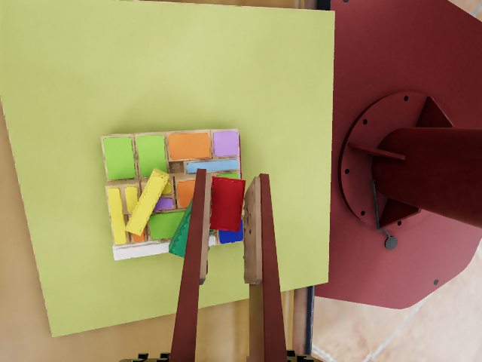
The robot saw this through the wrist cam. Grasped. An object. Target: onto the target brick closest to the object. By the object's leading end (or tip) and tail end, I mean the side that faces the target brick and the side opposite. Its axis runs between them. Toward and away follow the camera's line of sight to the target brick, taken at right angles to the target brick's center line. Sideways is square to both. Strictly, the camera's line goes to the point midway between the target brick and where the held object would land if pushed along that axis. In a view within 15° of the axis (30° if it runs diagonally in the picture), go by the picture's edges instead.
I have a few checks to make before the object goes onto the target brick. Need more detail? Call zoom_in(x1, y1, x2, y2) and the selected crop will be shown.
zoom_in(100, 90, 330, 320)
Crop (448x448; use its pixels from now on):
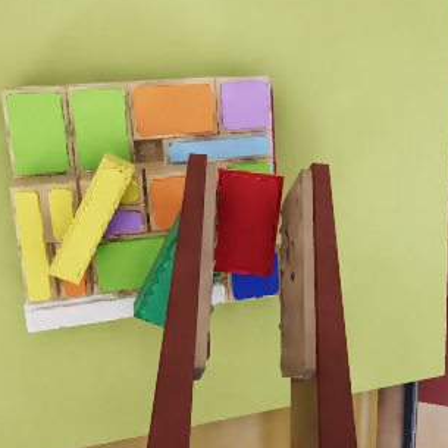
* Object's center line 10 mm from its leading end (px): (244,223)
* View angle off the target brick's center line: 22 degrees
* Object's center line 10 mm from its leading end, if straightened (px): (249,229)
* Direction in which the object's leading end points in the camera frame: [-0.14, -0.06, 0.99]

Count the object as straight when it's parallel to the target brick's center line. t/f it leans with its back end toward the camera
true
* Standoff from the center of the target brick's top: 4.7 mm

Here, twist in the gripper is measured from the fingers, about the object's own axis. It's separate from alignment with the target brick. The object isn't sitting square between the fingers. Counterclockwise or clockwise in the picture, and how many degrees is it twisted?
Clockwise, 2°
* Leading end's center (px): (241,218)
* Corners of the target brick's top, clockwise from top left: (190,214), (238,235), (187,335), (138,318)
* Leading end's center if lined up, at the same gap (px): (190,283)
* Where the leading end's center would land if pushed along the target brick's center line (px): (237,213)

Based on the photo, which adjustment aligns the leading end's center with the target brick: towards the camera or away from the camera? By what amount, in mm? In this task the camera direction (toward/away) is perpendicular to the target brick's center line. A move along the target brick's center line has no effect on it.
Away, 10.1 mm
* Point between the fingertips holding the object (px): (252,184)
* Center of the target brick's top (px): (189,276)

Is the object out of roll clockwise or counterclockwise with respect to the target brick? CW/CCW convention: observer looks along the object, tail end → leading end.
Counterclockwise

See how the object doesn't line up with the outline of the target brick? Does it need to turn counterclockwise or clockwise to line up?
clockwise
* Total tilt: 10 degrees
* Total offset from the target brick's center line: 20.6 mm
